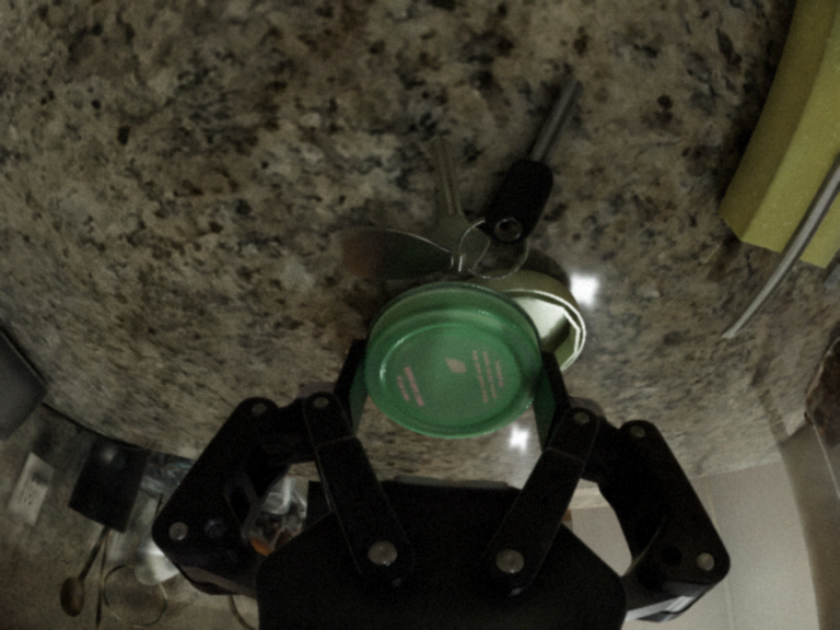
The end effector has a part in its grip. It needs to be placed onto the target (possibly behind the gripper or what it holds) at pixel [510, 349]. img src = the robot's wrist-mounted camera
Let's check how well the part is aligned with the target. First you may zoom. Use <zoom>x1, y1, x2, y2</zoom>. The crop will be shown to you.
<zoom>170, 150, 650, 630</zoom>
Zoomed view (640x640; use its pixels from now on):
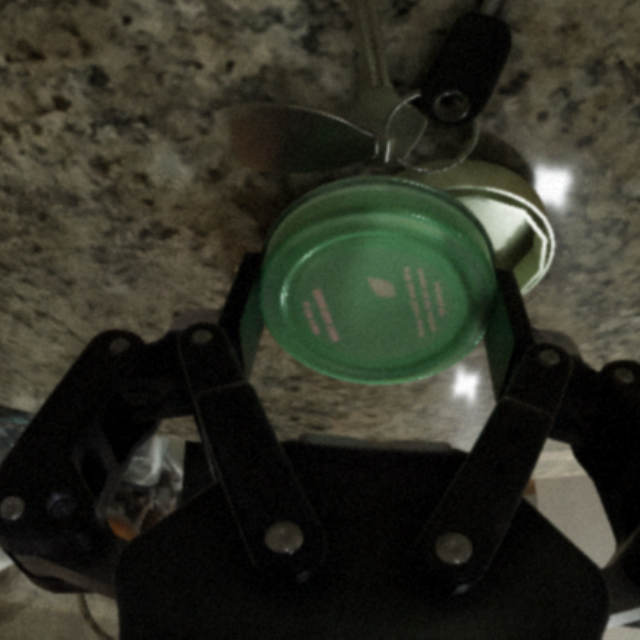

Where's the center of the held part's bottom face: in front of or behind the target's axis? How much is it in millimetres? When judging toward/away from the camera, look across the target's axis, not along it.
in front, 7 mm

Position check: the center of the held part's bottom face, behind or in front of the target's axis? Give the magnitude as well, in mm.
in front, 7 mm

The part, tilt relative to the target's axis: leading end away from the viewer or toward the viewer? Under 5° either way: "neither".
away

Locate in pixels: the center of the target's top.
(453, 266)

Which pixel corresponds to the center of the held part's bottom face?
(377, 278)

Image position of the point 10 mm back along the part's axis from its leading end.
(377, 300)

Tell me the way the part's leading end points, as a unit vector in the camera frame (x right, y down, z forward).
[0.09, -0.56, 0.83]

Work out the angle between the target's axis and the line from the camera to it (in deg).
52°

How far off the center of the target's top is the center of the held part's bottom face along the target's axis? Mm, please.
8 mm

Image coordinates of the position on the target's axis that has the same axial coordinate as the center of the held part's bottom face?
(456, 287)
